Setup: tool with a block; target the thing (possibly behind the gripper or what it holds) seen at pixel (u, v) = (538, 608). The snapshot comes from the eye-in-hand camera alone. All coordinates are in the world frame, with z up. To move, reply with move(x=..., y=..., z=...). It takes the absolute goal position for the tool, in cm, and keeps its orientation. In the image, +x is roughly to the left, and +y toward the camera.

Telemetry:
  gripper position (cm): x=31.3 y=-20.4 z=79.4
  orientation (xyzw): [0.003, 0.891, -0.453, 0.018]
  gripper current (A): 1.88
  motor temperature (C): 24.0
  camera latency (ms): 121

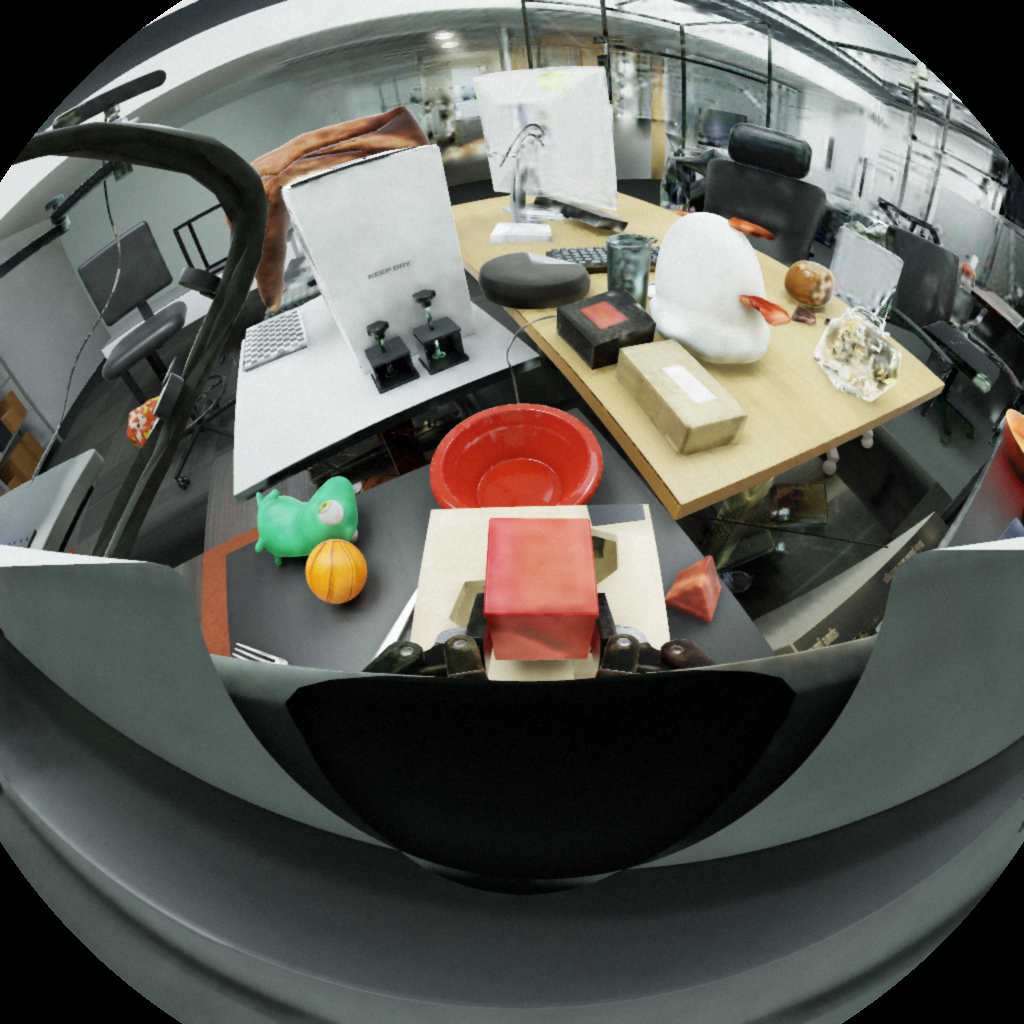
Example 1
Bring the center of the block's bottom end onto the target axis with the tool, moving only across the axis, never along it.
move(x=31.5, y=-21.5, z=79.4)
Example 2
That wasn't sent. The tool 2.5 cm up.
move(x=31.3, y=-20.4, z=81.9)
